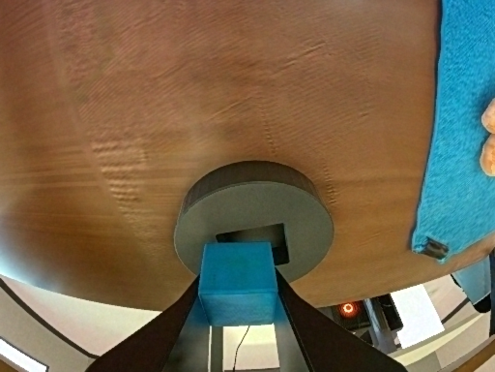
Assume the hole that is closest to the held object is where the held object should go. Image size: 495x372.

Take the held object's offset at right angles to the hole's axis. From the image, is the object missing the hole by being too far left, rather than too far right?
Yes
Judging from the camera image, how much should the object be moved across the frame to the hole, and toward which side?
8.7 mm toward the right
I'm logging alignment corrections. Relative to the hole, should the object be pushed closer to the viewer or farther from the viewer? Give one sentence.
It should be pushed farther from the viewer.
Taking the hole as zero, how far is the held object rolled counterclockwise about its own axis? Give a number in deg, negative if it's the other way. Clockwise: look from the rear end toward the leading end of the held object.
-10.3
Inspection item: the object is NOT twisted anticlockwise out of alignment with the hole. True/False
True
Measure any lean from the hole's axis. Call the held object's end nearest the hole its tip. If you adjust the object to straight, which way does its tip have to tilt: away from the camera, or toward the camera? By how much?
Toward the camera, 5.4 degrees
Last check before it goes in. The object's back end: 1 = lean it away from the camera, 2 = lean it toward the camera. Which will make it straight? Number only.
1
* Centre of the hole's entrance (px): [255, 250]
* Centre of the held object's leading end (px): [238, 262]
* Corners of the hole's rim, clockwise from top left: [214, 234], [285, 222], [290, 263], [231, 272]
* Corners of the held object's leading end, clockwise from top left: [204, 241], [270, 239], [268, 278], [212, 280]
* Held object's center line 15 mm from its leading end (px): [239, 286]
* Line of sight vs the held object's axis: 47.3°
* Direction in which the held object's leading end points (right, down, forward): [-0.04, -0.48, 0.88]
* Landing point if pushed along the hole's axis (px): [238, 248]
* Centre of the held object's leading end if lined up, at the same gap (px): [256, 264]
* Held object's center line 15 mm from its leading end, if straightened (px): [239, 288]
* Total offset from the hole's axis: 9.0 mm
